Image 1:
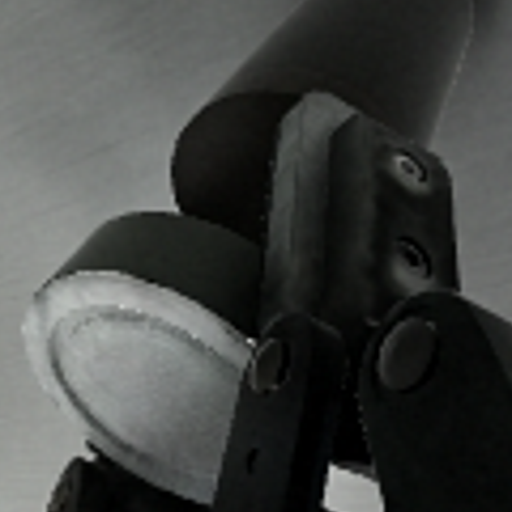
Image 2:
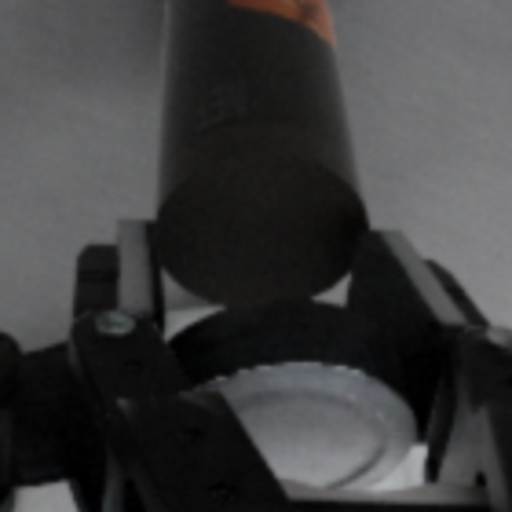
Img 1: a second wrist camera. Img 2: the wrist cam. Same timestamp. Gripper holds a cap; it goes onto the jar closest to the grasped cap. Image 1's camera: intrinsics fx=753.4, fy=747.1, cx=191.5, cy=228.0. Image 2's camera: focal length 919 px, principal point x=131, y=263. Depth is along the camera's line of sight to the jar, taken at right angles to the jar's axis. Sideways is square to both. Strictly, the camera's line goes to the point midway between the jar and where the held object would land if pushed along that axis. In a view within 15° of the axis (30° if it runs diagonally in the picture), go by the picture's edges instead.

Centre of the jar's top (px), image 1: x=279, y=200
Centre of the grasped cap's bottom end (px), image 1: x=202, y=332
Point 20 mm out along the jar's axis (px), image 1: x=237, y=270
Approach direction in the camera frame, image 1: [0.40, -0.55, 0.73]
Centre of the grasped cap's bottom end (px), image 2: x=270, y=380
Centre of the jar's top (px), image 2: x=259, y=238
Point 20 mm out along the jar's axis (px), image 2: x=264, y=319
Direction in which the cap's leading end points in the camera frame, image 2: [-0.02, -0.73, 0.68]
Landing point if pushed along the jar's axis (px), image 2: x=261, y=236
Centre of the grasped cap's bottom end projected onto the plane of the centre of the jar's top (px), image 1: x=280, y=204
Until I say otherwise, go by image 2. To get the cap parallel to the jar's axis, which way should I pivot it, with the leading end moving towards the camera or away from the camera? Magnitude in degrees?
Away, 1.4 deg
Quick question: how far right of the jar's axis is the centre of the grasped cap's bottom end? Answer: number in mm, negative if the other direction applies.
0.5
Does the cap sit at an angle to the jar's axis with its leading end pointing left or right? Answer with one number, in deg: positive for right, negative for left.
-4.2
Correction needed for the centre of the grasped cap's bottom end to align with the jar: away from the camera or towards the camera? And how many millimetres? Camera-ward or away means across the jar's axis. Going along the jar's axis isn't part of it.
Away, 0.4 mm
